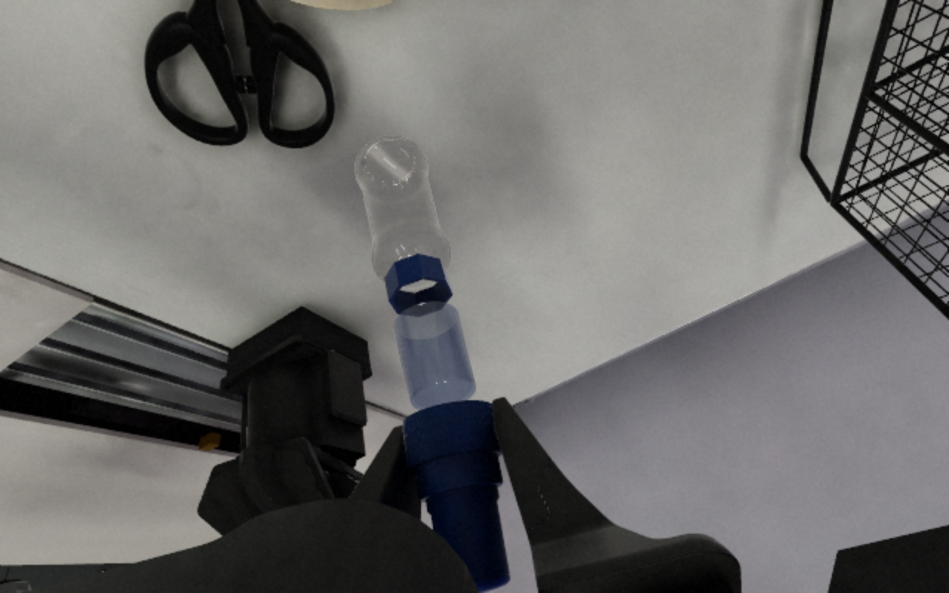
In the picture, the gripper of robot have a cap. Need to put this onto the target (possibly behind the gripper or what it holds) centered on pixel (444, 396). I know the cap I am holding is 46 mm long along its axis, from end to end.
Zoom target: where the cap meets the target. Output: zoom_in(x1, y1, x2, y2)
zoom_in(300, 283, 610, 593)
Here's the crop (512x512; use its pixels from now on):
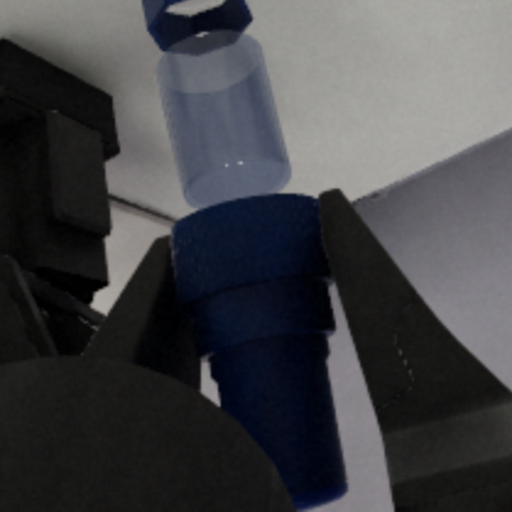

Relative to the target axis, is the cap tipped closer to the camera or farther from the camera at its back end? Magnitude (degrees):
7° farther

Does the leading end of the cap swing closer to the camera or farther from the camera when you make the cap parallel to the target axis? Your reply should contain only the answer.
Farther

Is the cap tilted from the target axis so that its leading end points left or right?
Right

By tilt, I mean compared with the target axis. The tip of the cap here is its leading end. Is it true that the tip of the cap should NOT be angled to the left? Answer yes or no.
no

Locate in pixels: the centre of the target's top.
(238, 188)

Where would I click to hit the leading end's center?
(247, 218)

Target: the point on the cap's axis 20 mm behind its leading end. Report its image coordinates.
(266, 334)

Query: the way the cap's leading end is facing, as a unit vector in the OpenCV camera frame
[-0.19, -0.85, 0.49]

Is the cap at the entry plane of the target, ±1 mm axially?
No

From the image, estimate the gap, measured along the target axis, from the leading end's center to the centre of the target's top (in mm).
5.5

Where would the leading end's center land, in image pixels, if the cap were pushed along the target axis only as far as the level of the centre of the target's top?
(240, 191)

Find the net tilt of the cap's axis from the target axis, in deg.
8
